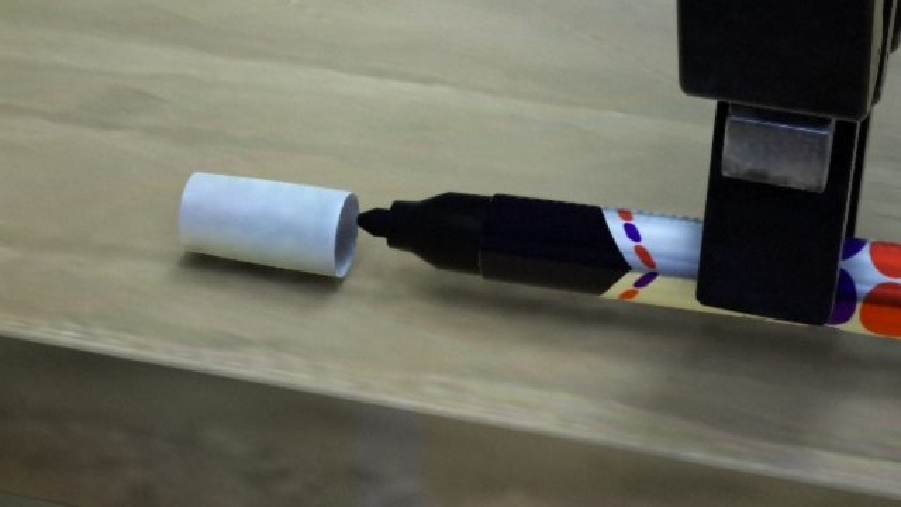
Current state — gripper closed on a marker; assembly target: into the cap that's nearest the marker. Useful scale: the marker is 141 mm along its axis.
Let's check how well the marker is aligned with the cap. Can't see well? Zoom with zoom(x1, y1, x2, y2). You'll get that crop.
zoom(330, 60, 610, 340)
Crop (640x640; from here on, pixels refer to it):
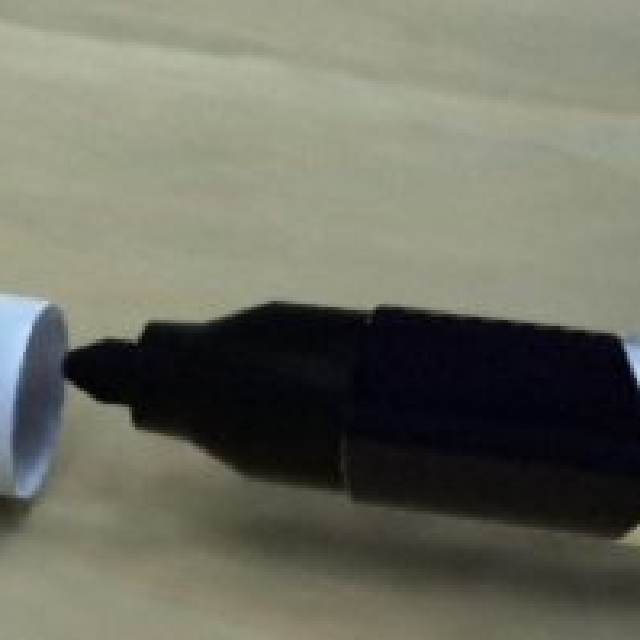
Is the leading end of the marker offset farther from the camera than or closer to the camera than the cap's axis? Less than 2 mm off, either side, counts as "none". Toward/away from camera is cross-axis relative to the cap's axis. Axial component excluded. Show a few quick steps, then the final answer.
Leading end at (61, 364), cap at (39, 399)
Gap along the axis ≈ 0.9 mm
Pushed straight in, it lands at (49, 362)
Its miss has a component of 4.1 px farther from the camera
Scale that way ≈ 3.5 px/mm
Offset = 4.1 / 3.5 = 1.2 mm
Answer: none
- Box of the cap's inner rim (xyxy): [10, 305, 67, 494]
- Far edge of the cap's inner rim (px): (63, 403)
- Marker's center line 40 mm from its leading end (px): (595, 435)
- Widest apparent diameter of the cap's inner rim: 192 px
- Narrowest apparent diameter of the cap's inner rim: 49 px
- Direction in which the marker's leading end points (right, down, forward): [-0.96, -0.13, 0.23]
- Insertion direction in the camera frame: [-0.97, -0.15, 0.22]
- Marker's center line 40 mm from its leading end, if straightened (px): (595, 445)
